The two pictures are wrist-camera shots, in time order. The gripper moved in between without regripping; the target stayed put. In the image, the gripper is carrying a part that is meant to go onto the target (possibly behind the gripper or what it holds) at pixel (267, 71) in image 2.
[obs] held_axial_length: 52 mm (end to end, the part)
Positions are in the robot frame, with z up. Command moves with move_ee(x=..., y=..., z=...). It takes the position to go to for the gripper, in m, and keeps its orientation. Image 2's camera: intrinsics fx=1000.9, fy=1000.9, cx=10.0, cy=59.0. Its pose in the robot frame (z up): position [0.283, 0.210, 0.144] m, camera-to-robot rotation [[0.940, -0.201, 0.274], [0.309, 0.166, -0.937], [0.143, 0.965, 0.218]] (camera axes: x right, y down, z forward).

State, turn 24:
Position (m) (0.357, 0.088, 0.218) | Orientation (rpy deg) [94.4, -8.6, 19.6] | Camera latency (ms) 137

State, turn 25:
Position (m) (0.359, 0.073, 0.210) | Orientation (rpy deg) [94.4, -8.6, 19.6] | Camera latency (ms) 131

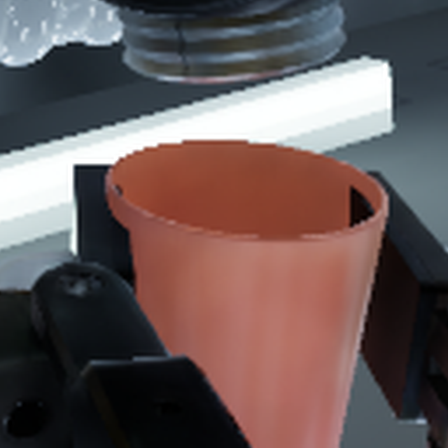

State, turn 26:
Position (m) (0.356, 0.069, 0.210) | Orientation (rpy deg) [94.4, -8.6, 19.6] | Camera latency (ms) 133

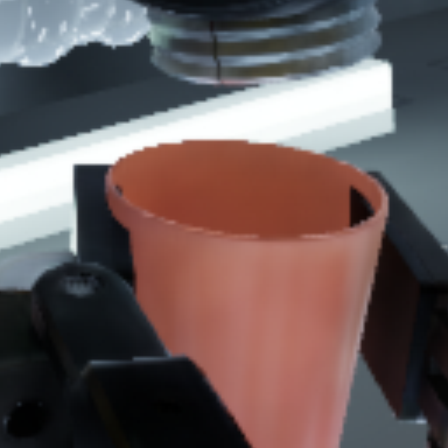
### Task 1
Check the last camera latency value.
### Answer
133 ms
